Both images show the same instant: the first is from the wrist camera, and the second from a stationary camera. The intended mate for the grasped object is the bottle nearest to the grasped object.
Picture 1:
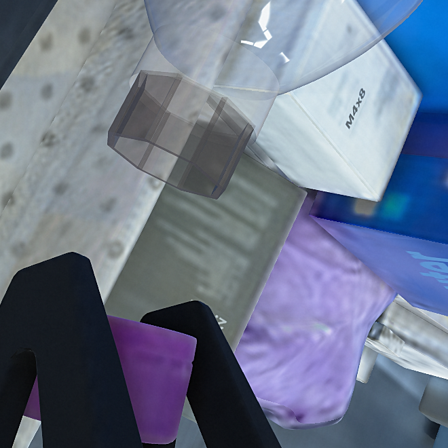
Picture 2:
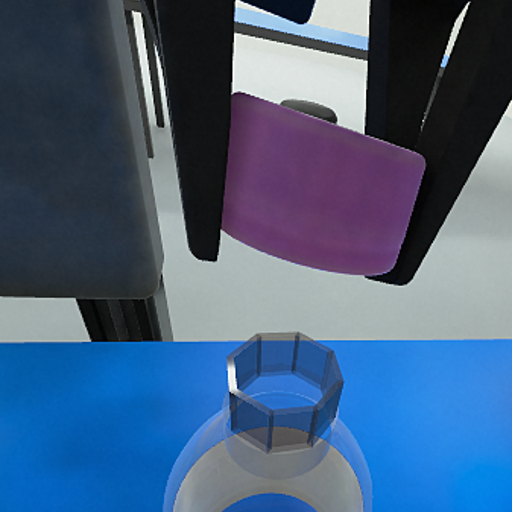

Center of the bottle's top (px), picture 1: (164, 166)
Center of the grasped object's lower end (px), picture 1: (110, 320)
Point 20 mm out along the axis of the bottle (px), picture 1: (114, 265)
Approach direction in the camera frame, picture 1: [0.44, -0.85, 0.28]
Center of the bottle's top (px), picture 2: (285, 369)
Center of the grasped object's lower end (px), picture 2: (308, 238)
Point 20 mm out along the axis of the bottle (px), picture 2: (293, 290)
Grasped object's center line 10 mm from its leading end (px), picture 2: (322, 174)
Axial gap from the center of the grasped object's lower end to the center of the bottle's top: 28.5 mm
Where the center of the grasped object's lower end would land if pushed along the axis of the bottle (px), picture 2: (294, 358)
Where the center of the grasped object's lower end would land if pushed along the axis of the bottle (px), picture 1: (181, 174)
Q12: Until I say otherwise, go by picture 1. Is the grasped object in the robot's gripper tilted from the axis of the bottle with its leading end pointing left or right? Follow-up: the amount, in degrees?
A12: 15° left
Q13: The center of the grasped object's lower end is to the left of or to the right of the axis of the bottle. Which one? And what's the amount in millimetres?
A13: 3.6 mm right
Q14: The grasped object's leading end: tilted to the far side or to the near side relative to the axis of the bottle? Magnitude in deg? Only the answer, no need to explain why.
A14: 1° to the far side
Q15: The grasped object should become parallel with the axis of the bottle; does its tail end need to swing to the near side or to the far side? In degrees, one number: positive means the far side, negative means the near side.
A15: 1
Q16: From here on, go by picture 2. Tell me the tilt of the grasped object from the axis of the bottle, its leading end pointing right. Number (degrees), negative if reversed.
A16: -7
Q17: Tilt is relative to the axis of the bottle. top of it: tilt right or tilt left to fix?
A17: left
